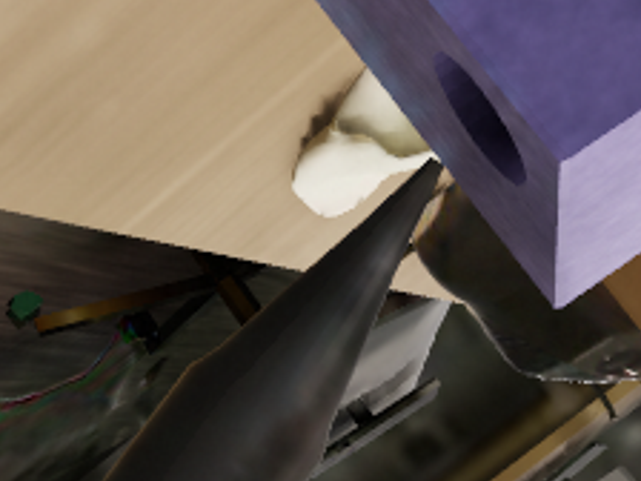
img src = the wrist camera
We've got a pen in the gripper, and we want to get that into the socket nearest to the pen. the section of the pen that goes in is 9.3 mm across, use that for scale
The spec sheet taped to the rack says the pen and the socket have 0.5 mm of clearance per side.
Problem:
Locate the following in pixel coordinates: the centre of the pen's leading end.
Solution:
[437, 162]

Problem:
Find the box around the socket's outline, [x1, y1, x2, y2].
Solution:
[432, 50, 526, 186]

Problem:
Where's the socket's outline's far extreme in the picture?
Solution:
[465, 129]

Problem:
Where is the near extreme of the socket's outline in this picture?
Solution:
[494, 108]

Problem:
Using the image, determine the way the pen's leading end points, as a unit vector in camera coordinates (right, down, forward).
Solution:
[0.56, -0.80, 0.19]

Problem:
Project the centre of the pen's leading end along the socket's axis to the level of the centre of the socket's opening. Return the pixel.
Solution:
[470, 140]

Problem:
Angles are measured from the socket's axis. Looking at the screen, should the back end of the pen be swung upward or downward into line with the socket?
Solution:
upward

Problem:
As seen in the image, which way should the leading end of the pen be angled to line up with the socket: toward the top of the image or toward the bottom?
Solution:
bottom

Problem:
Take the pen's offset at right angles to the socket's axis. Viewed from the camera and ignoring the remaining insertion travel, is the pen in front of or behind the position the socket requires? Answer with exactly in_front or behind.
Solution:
behind

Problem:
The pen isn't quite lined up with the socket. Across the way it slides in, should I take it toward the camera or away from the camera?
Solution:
toward

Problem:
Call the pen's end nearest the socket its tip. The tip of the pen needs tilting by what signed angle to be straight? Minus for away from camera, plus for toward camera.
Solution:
+4°
